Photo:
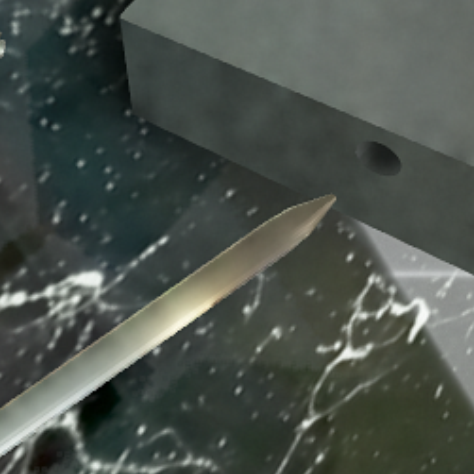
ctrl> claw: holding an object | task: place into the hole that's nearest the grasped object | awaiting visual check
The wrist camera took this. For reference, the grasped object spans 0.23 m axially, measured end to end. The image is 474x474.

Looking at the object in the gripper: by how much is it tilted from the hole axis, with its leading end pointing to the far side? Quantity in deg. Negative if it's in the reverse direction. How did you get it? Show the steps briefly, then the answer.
If it were straight, the object would be seen about 59° from end-on
It's seen about 58° from end-on
Its tail end leans 59 - 58 = 1° to the near side, so its leading end points to the far side
Answer: 1

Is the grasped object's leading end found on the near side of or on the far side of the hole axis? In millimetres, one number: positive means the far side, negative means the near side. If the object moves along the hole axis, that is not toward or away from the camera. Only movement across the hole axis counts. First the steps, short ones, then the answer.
Leading end at (333, 197), hole at (378, 158)
Gap along the axis ≈ 5.3 mm
Pushed straight in, it lands at (357, 170)
Its miss has a component of 21.5 px to the far side
Scale that way ≈ 4.39 px/mm
Offset = 21.5 / 4.39 = 4.9 mm
Answer: 4.9

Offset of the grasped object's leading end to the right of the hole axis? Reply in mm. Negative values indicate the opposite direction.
-1.1
